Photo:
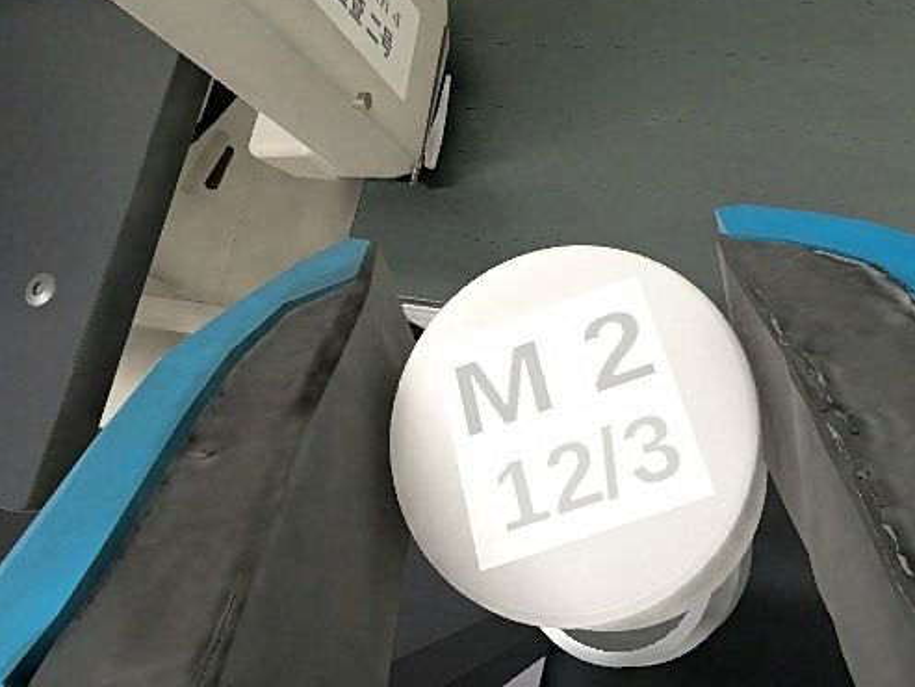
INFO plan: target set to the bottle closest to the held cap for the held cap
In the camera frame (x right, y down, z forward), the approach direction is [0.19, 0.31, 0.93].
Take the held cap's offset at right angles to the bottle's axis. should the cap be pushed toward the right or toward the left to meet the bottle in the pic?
toward the left

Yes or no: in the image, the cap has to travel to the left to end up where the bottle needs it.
Yes

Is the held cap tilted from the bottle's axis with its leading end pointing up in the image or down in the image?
Down

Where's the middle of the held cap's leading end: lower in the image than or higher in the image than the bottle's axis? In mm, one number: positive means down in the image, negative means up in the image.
-14.5

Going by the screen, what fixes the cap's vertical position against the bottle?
Bring it lower

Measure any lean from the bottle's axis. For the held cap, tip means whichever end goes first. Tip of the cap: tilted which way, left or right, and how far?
2° to the right

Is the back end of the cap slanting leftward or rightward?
It slants leftward.

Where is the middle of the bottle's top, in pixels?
(612, 553)

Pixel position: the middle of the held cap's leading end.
(608, 458)

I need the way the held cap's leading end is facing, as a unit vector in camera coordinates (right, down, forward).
[0.22, 0.42, 0.88]

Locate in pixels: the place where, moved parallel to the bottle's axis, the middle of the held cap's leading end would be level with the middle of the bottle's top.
(635, 466)

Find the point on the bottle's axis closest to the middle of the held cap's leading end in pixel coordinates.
(577, 574)

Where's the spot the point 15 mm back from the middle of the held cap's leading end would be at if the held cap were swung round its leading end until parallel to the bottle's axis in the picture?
(590, 452)
